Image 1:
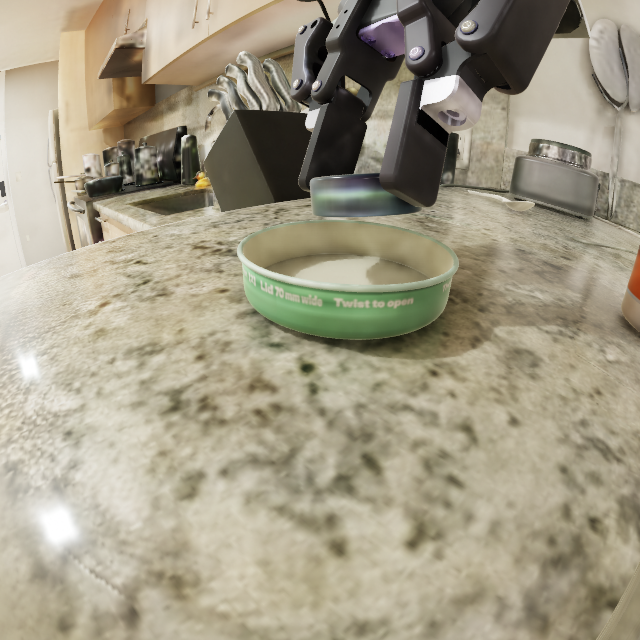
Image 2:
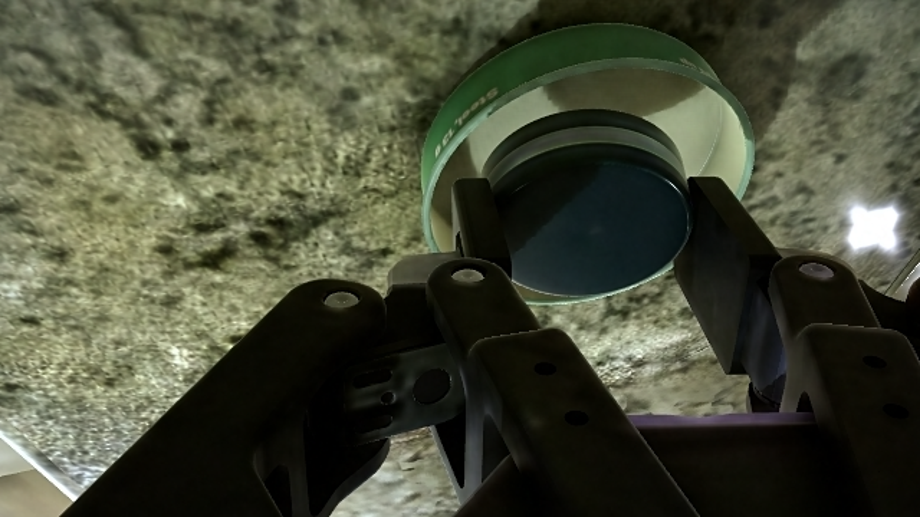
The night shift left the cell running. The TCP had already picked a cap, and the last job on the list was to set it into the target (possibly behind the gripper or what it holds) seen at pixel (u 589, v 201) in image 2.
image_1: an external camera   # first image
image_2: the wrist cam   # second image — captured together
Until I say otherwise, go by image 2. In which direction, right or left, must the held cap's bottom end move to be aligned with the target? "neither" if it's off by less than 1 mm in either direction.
neither
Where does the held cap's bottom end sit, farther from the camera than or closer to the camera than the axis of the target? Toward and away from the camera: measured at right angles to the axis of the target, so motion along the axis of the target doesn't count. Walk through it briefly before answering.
Image 2: leading end at (579, 184), target at (589, 201)
Image 1: leading end at (367, 211), target at (348, 242)
Let g be the gap along the axis, d the offset away from image 2's camera, and s the offset to the right in image 2
s ≈ -0.8 mm
In image 2 it looks -3.7 mm out along the axis: 0.75 g + 0.66 d = -3.7
In image 1 it looks 12.1 mm out along the axis: 0.96 g - 0.24 d - 0.12 s = 12.1
Solving: g = 8.6 mm, d = -15.4 mm
So: Closer
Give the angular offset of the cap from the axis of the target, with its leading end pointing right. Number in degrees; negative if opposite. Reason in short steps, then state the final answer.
Leading end at (579, 184)
10 mm back along its center line: (584, 222)
If it were straight, that would be at (592, 221)
The difference has a component of 7.7 px left
At about 5.32 px/mm, that's 7.7 / 5.32 = 1.4 mm
Its rear end leans asin(1.4 / 10) = 8° that way, so its leading end points right
So: 8
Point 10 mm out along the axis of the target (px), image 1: (350, 213)
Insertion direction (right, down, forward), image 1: [-0.02, 0.87, 0.49]
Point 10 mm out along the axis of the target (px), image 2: (601, 234)
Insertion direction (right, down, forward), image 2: [-0.16, -0.75, 0.64]
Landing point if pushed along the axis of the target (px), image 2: (569, 155)
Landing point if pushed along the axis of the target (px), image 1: (366, 233)
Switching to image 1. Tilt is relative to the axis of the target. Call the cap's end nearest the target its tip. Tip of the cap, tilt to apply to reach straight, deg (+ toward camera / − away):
-5°
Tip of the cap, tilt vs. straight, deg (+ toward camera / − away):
5°
